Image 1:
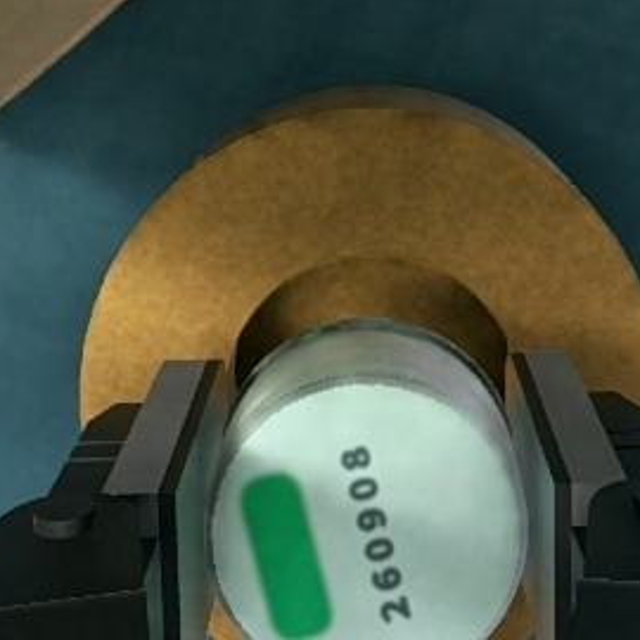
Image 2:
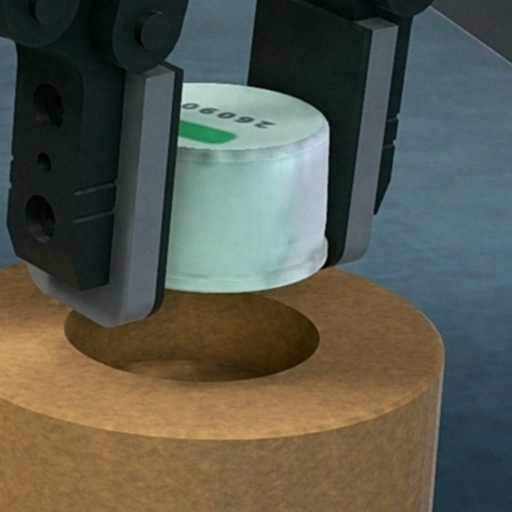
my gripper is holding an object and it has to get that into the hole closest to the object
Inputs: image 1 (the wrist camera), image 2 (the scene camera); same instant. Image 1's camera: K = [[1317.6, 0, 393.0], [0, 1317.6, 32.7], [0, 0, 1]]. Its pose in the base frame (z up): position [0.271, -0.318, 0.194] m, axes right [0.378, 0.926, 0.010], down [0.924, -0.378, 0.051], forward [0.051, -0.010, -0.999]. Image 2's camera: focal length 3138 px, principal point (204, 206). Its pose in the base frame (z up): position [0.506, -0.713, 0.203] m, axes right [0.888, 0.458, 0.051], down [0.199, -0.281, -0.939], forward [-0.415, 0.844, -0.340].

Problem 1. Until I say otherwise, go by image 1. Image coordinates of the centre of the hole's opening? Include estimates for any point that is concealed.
(371, 400)

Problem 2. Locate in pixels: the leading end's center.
(367, 462)

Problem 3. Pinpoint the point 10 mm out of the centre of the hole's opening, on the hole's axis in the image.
(371, 428)

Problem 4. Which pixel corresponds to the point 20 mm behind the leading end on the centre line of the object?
(366, 536)

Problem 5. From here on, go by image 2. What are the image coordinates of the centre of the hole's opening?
(191, 331)

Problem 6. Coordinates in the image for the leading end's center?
(207, 251)

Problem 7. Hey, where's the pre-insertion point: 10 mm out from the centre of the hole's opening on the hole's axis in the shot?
(195, 266)

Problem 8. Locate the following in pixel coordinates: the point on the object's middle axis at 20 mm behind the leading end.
(213, 116)

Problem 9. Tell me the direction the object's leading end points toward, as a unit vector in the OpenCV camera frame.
[-0.05, 0.94, 0.33]

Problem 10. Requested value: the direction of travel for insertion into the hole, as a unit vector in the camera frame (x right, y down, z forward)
[-0.05, 0.94, 0.34]

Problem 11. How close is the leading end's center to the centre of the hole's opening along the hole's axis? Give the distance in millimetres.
13 mm

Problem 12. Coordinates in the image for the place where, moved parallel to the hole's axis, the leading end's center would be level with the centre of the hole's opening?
(202, 338)

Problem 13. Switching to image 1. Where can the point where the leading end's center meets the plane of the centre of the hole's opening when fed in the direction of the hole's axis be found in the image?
(368, 422)

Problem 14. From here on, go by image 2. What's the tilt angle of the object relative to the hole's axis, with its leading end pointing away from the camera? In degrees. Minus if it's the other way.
-1

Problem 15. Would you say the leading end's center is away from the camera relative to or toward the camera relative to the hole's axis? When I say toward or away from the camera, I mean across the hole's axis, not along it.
Toward

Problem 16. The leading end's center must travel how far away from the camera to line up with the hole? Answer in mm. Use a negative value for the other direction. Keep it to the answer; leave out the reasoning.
2

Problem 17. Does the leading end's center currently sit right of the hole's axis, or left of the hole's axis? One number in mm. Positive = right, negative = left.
2

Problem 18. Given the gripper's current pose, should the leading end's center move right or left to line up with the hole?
Left

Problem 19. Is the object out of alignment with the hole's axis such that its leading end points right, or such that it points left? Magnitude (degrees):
0 deg

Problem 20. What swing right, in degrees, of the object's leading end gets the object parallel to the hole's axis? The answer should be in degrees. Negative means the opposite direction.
0

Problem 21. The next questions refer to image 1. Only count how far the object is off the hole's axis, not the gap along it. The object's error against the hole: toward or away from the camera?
Away
